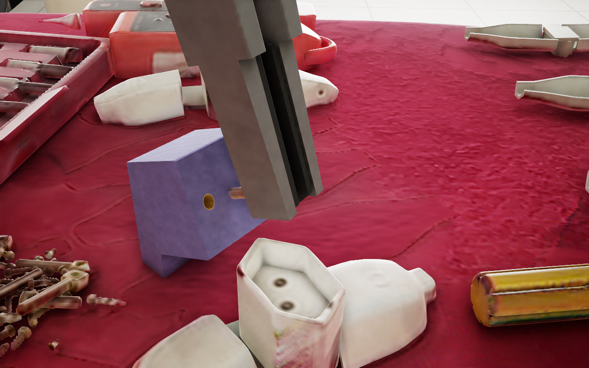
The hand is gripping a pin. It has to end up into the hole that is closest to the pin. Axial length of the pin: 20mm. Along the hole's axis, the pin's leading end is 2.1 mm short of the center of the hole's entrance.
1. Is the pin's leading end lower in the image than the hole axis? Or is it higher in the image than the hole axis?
higher

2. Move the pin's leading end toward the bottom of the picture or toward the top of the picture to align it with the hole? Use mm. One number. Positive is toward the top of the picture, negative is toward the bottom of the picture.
-2.8

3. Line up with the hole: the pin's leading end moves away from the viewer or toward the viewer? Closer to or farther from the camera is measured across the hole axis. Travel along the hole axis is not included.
toward

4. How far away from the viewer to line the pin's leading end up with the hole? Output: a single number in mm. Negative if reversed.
-7.5

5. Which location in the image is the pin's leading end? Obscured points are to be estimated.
(231, 193)

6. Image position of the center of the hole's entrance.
(208, 201)

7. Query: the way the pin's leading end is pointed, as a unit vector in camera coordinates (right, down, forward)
[-0.72, 0.08, 0.68]

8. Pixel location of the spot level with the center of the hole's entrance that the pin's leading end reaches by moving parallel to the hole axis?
(226, 193)
